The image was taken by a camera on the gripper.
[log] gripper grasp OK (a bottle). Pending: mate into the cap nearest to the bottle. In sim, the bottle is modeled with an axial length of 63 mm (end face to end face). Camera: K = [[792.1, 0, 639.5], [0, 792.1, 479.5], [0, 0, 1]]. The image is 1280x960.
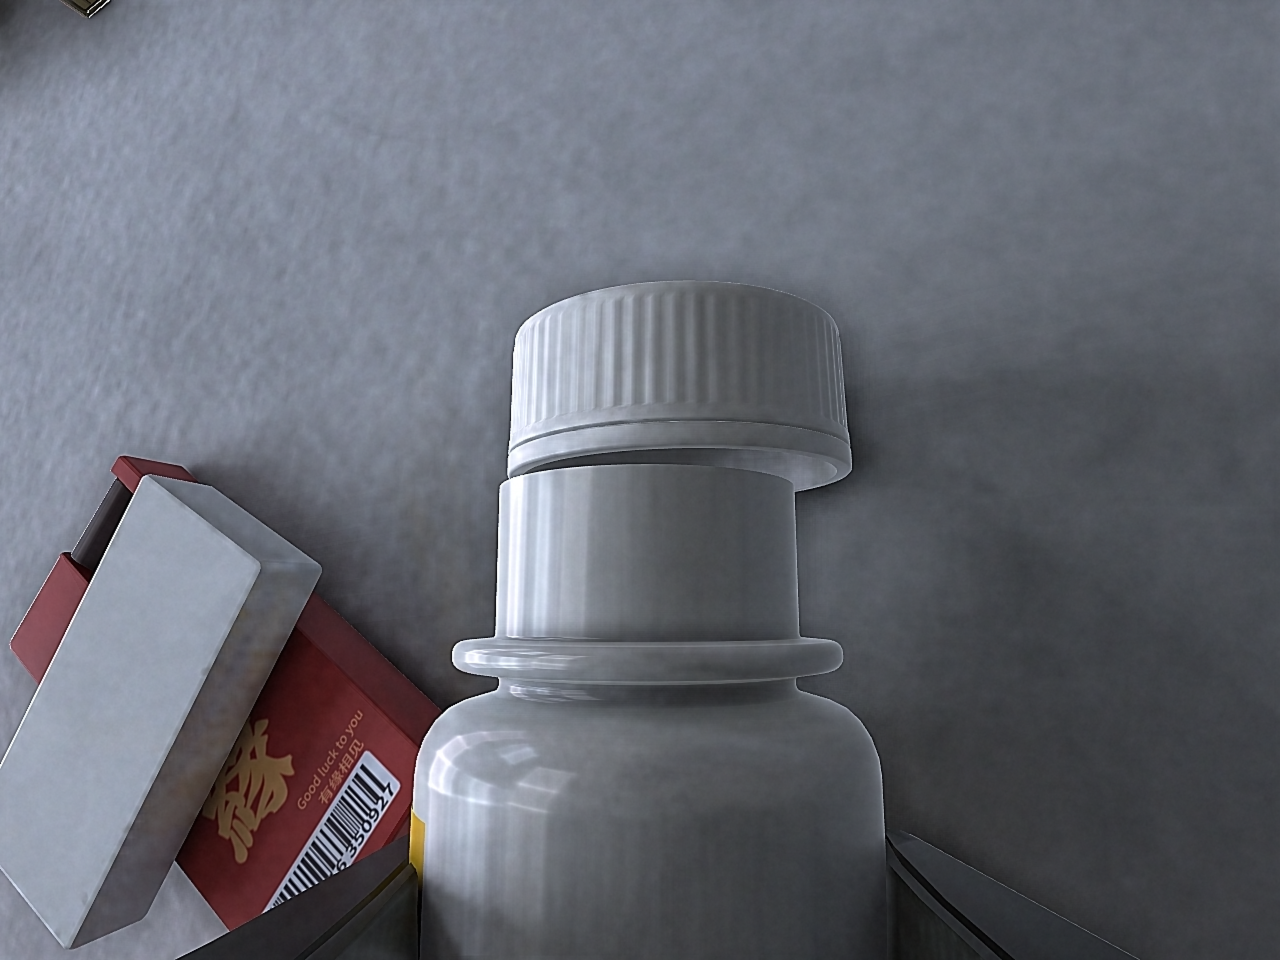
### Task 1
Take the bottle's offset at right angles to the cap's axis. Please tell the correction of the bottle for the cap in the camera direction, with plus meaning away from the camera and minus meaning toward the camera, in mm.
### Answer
+8 mm

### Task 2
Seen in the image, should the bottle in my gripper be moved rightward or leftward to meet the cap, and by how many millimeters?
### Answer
Rightward, 3 mm

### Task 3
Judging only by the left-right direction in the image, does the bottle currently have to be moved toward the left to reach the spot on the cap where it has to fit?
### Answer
No

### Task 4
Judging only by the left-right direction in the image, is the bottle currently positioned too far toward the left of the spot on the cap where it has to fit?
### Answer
Yes
